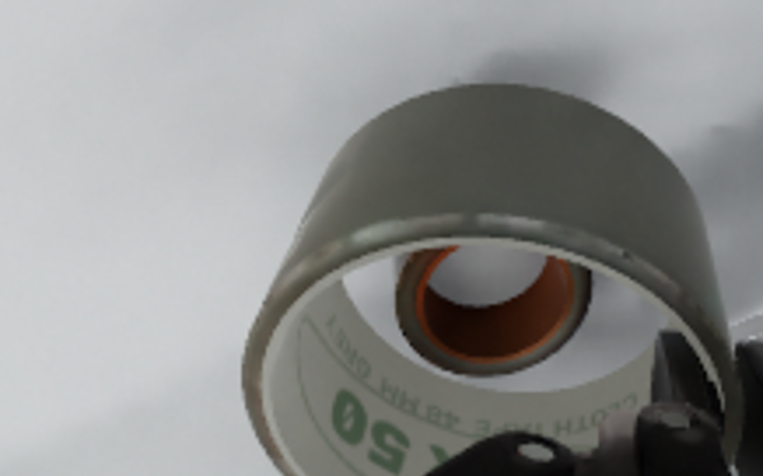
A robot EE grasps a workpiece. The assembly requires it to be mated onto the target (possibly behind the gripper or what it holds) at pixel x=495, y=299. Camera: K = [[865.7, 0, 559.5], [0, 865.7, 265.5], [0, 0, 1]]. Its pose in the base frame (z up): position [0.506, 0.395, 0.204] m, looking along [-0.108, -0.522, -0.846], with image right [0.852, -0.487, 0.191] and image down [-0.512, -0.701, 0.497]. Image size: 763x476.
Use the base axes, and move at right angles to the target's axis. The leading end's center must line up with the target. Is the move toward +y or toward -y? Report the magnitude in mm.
13.0 mm -y
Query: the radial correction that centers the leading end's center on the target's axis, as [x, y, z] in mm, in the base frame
[-10.2, -13.0, 0.0]
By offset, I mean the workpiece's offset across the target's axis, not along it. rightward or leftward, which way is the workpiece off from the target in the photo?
rightward
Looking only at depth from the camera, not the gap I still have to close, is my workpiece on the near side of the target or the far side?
It's on the near side.
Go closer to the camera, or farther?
Farther.
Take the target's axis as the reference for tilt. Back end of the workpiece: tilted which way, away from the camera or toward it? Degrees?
Away from the camera, 3°
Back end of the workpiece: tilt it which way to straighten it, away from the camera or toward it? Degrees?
Toward the camera, 3°
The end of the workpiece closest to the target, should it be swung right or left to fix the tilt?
It should be swung left.
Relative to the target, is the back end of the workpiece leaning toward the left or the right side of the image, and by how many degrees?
Toward the left side, 13 degrees
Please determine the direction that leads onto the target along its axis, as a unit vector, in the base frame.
[0.00, 0.00, -1.00]
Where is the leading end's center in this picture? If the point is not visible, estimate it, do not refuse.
(511, 265)
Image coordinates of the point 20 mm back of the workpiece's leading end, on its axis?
(505, 323)
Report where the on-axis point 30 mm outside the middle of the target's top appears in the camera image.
(514, 374)
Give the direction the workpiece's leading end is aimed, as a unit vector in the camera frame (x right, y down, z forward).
[0.02, -0.58, 0.81]
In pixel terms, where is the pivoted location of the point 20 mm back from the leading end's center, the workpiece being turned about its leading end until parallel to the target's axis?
(526, 315)
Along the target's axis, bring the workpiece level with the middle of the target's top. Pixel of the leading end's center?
(503, 238)
